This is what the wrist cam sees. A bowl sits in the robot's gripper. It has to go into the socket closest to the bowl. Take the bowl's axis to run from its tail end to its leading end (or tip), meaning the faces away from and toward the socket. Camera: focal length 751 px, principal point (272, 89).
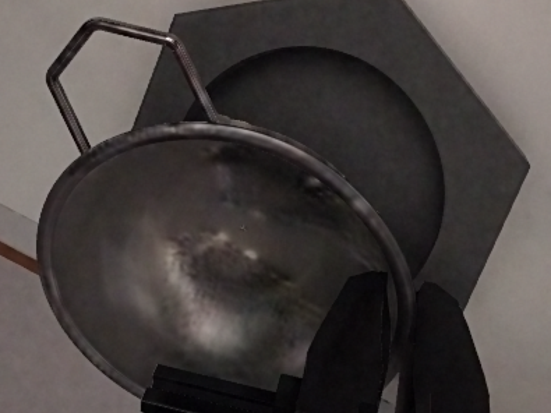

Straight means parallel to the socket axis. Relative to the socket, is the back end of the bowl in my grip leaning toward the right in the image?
Yes
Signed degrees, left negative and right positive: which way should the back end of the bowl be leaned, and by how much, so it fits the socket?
-2°
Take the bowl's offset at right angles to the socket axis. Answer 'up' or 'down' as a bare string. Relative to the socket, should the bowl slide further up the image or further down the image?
up
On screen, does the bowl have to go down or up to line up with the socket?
Up
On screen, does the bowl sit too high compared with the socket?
No
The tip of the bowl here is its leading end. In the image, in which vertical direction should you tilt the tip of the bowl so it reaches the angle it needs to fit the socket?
Down
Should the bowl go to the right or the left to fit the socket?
It should go to the right.
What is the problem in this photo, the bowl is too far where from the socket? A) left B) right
A
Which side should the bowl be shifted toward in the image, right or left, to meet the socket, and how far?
Right, 11.5 mm
